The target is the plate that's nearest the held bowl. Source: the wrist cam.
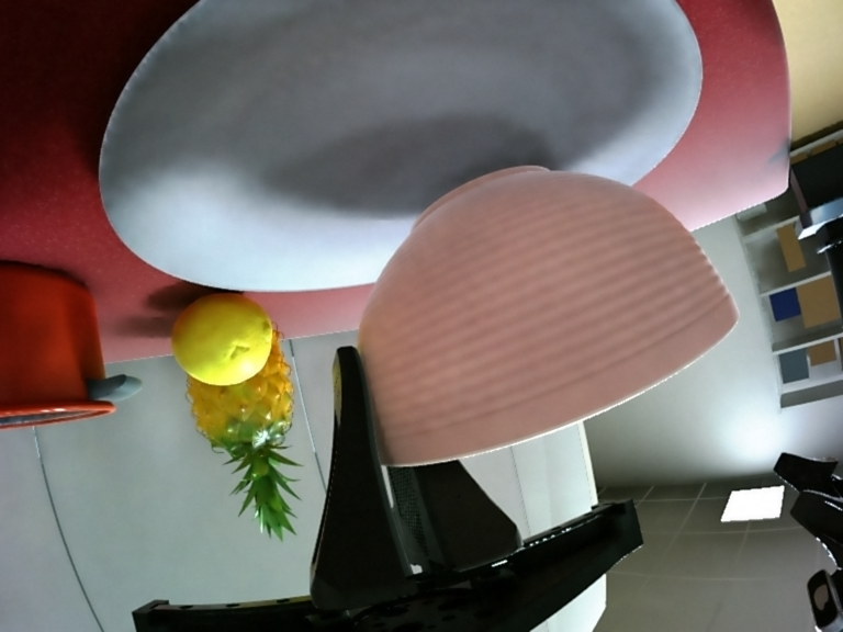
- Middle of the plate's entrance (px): (422, 202)
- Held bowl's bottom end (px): (483, 209)
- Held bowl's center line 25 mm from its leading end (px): (508, 263)
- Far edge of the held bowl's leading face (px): (485, 233)
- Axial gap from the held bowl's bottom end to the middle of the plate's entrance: 0.4 cm
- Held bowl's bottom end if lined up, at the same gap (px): (424, 211)
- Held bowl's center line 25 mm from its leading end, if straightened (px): (500, 266)
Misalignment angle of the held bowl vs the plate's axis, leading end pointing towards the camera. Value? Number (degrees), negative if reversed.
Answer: -1
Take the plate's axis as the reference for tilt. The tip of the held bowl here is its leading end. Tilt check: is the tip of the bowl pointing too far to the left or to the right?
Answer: left
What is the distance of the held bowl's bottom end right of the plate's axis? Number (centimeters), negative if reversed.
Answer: 2.2
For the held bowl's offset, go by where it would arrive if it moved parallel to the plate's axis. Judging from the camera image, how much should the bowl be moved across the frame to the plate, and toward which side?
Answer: 22 mm toward the left
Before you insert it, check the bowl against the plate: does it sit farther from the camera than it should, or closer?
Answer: Farther
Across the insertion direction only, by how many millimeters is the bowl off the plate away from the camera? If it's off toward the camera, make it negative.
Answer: +15 mm
